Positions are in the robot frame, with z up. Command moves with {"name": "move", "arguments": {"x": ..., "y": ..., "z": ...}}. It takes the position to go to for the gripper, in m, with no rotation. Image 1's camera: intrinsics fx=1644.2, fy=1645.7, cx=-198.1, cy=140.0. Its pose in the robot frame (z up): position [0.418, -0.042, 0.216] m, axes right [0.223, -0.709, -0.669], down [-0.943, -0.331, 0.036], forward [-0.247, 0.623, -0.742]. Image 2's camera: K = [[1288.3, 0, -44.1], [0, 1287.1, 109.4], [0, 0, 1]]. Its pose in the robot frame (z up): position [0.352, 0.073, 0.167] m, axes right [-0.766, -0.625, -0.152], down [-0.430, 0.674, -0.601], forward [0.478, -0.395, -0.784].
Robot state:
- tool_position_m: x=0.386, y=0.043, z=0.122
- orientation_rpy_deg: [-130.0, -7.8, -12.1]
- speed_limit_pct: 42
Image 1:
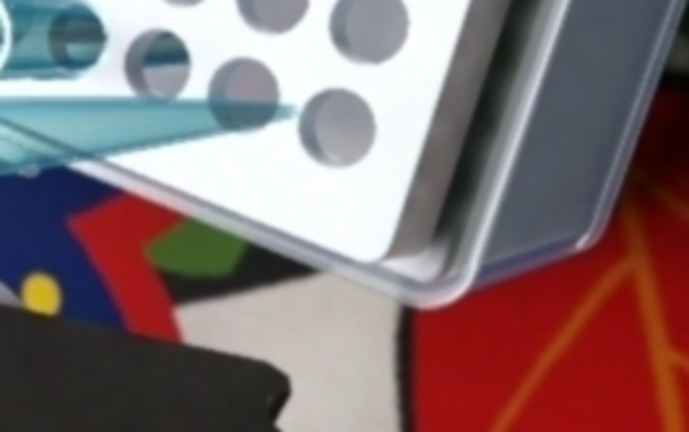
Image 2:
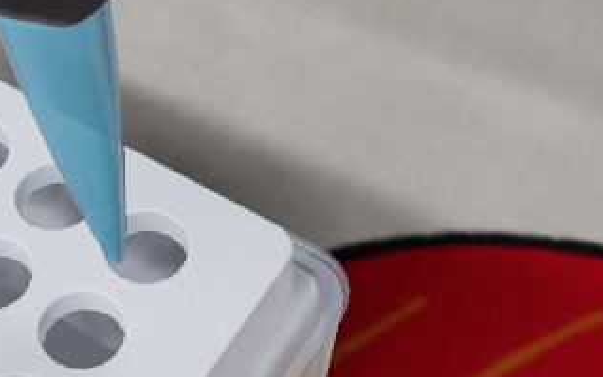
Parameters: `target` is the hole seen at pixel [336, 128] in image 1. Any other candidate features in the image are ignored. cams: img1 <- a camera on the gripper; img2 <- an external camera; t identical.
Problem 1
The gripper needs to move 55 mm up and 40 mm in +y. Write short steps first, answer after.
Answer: Now at x=0.386, y=0.043, z=0.122
Move by x=0.000, y=0.040, z=0.055
x: 0.386 + 0.000 = 0.386
y: 0.043 + 0.040 = 0.083
z: 0.122 + 0.055 = 0.177
=> {"name": "move", "arguments": {"x": 0.386, "y": 0.083, "z": 0.177}}
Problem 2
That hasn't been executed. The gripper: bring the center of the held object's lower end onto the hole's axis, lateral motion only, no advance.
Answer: {"name": "move", "arguments": {"x": 0.385, "y": 0.039, "z": 0.122}}
